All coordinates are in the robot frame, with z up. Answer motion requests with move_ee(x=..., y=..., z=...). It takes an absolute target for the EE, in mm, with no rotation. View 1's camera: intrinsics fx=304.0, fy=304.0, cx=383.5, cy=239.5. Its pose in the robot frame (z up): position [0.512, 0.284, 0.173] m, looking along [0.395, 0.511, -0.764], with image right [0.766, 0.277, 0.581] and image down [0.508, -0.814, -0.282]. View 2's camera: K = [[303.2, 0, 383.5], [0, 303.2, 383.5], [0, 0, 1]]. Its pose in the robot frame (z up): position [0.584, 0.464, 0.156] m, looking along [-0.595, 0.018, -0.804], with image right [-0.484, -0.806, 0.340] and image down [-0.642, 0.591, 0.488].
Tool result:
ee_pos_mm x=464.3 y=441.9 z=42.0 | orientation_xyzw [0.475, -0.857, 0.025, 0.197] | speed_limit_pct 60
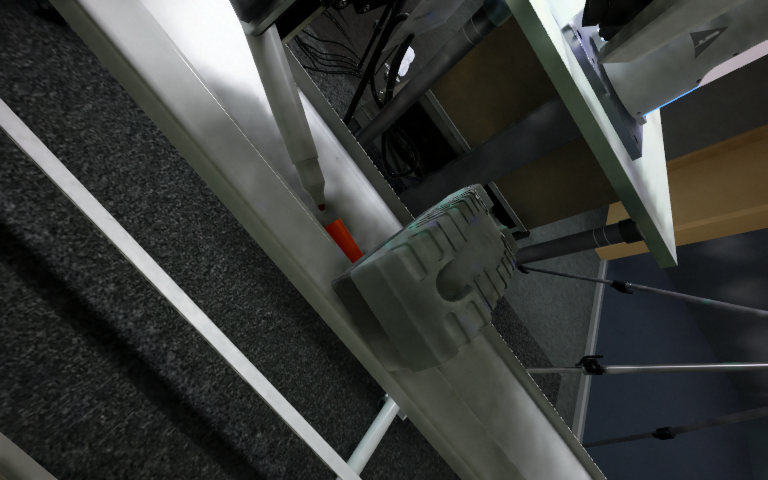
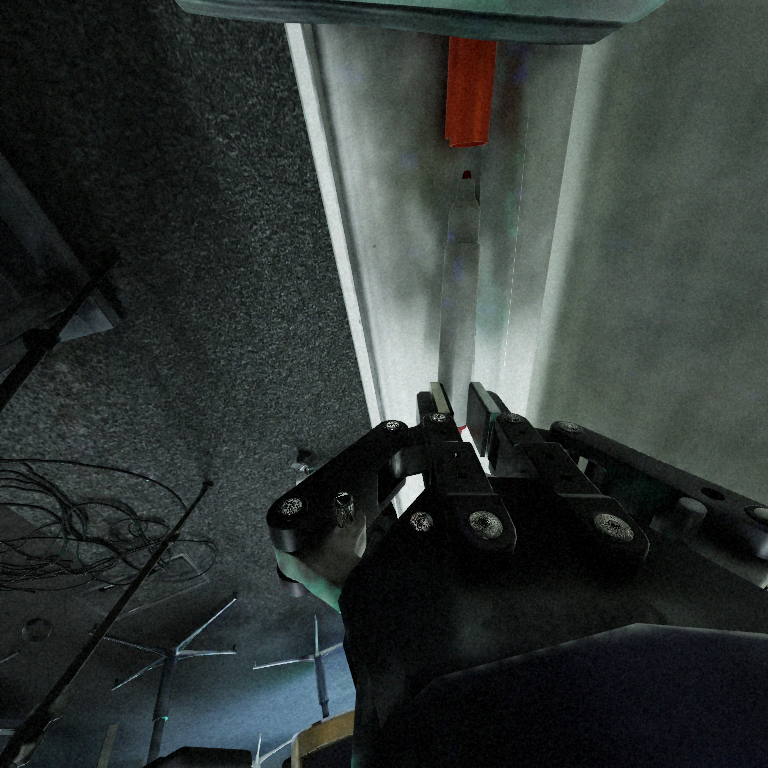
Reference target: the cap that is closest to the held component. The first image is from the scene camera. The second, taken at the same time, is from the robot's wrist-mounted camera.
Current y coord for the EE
441.9
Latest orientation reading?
[0.475, -0.857, 0.025, 0.197]
